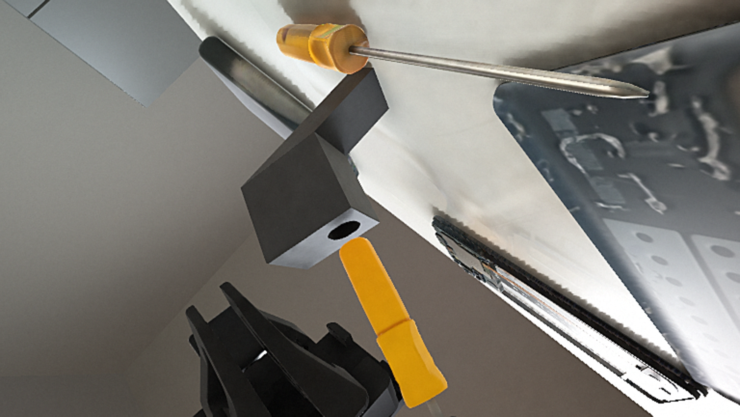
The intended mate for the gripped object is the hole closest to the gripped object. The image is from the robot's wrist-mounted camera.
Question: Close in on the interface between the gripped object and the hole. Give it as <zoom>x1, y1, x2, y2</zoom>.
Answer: <zoom>260, 120, 460, 320</zoom>
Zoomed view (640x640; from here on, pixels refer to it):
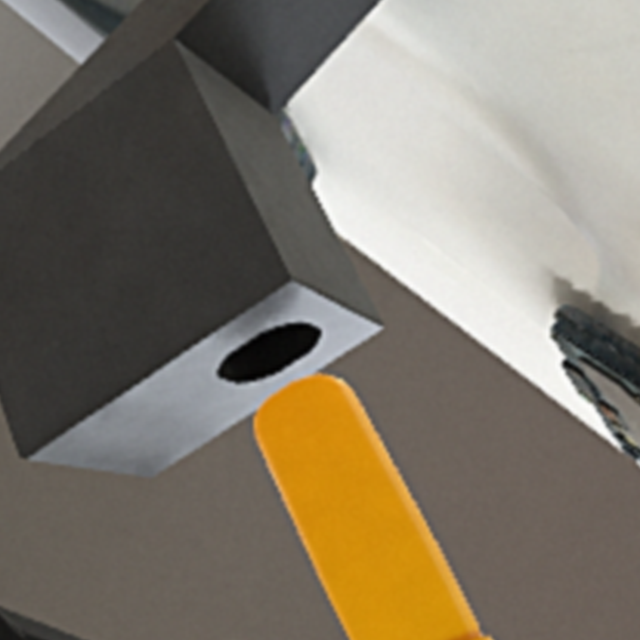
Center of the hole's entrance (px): (270,353)
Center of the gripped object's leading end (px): (294,394)
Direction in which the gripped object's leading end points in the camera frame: [-0.44, -0.80, 0.40]
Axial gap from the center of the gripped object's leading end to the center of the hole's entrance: 7.4 mm
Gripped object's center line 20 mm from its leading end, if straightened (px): (375,566)
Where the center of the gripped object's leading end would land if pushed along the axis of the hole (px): (267,336)
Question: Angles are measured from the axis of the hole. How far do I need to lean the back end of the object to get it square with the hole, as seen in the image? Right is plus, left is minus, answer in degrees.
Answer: -2°
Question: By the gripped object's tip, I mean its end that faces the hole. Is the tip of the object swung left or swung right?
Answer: It's swung left.
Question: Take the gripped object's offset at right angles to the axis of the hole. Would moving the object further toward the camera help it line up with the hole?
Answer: No
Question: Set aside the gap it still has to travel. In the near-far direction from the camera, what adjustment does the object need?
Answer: Move it farther from the camera.
